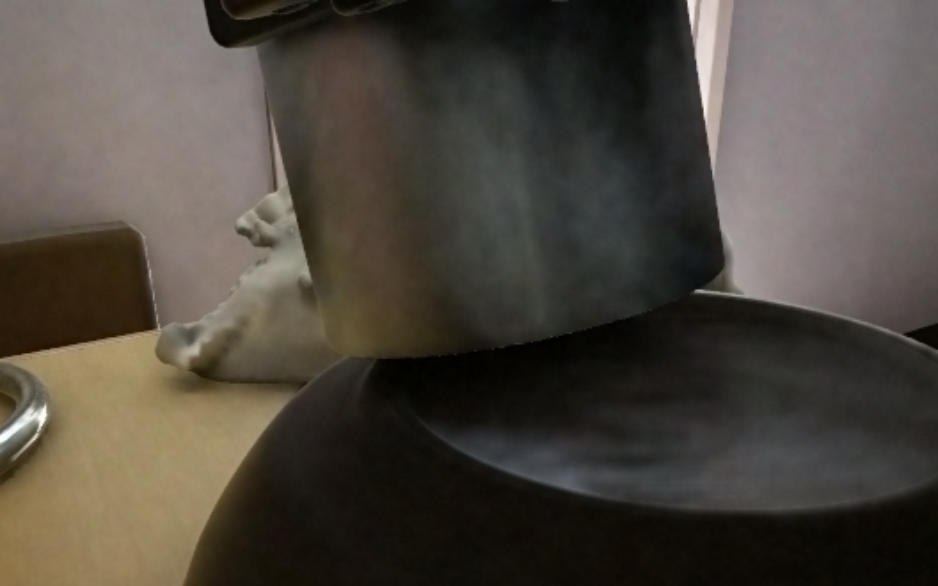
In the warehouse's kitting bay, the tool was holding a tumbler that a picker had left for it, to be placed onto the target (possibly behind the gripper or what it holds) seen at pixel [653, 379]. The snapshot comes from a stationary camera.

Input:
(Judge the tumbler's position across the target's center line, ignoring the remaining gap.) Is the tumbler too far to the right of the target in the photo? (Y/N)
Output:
N
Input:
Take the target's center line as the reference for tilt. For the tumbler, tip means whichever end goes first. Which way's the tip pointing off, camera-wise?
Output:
Toward the camera.
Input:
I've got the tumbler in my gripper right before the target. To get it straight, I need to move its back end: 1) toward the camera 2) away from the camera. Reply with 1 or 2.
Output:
1
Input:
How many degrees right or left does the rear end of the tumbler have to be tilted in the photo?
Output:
12.3° right.
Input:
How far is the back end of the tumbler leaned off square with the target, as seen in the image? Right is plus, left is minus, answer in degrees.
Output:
-12.3°
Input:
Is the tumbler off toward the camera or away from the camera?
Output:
away from the camera
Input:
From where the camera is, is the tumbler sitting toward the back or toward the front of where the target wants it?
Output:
back
